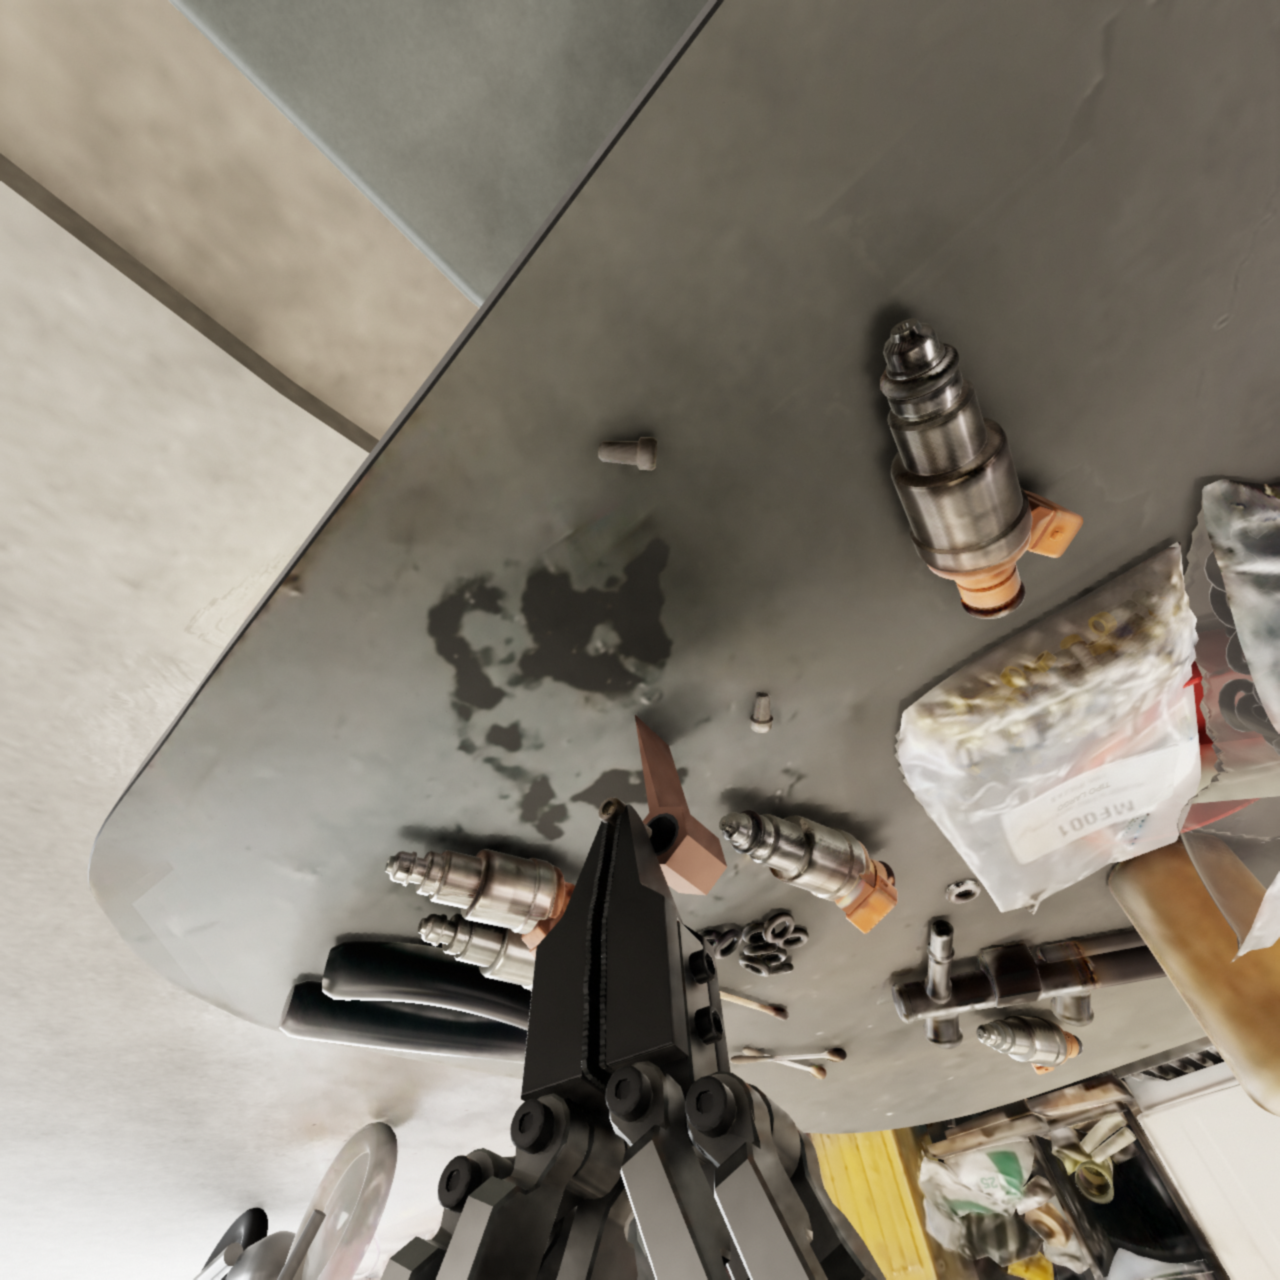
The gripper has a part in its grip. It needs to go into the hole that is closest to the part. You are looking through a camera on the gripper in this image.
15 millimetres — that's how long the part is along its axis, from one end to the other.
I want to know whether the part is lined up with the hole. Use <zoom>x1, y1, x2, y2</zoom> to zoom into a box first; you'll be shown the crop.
<zoom>600, 770, 700, 870</zoom>
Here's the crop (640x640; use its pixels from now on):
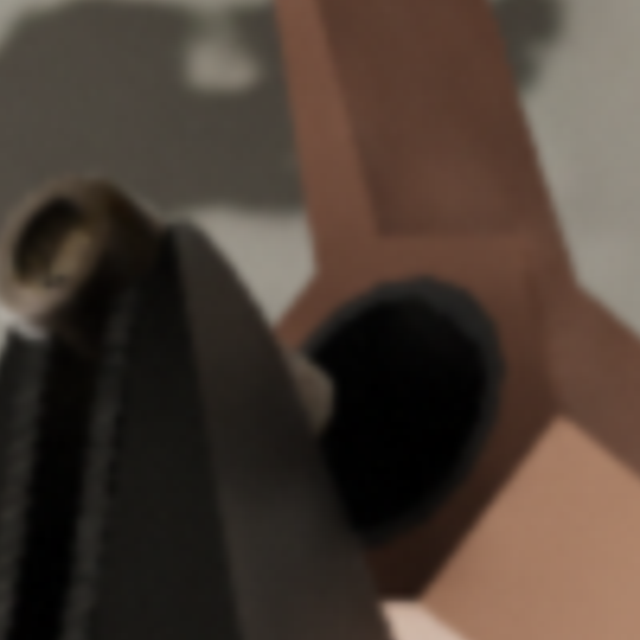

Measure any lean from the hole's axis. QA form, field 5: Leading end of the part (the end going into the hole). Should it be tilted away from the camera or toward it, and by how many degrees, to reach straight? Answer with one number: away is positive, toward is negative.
2°

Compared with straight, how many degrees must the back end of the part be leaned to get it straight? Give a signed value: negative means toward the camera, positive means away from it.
-2°

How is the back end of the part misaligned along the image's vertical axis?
Tilted down

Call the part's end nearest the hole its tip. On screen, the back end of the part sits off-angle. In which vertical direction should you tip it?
Up

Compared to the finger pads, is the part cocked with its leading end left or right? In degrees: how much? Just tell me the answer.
right, 8°

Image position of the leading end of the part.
[304, 418]

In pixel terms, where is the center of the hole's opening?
[378, 412]

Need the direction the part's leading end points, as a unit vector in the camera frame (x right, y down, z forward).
[0.62, 0.58, 0.53]

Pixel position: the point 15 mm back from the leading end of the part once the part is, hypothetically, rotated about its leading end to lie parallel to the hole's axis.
[67, 237]

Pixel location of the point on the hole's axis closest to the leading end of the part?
[342, 384]

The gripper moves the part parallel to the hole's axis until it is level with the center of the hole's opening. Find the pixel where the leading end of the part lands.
[340, 446]
